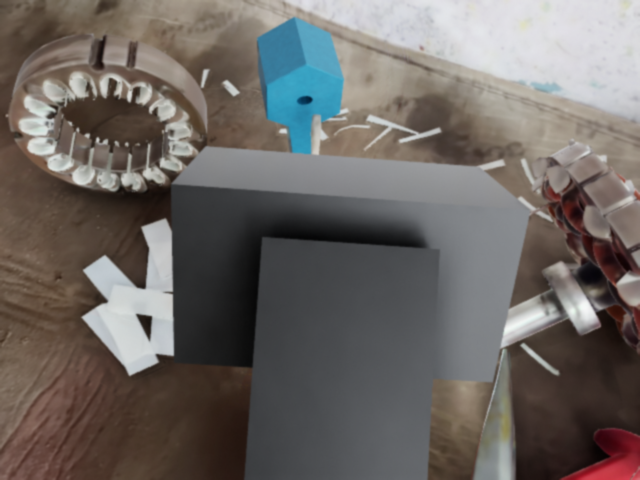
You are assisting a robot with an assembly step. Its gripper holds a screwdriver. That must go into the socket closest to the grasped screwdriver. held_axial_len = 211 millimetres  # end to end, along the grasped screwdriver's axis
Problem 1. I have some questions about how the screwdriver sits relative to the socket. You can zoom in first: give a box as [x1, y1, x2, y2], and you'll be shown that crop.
[240, 50, 340, 150]
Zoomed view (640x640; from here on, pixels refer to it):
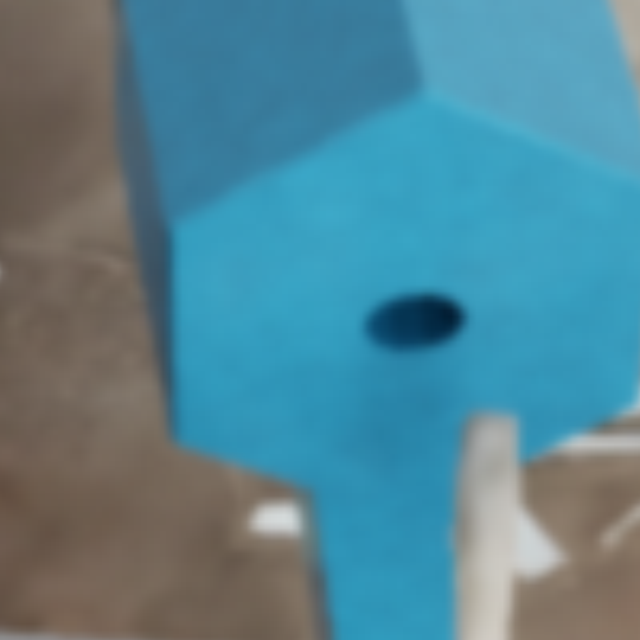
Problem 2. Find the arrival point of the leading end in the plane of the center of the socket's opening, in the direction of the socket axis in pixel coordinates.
(467, 323)
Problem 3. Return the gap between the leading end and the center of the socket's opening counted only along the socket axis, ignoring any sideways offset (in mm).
9.6 mm
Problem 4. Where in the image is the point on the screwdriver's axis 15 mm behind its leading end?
(484, 570)
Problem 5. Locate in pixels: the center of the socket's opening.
(414, 322)
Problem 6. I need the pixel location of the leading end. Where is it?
(490, 414)
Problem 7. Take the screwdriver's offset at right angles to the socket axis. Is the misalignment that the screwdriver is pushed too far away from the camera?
Yes
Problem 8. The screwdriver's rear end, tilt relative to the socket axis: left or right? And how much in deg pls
left, 12°
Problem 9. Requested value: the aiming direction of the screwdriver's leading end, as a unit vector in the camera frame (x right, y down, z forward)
[0.03, -0.85, 0.52]
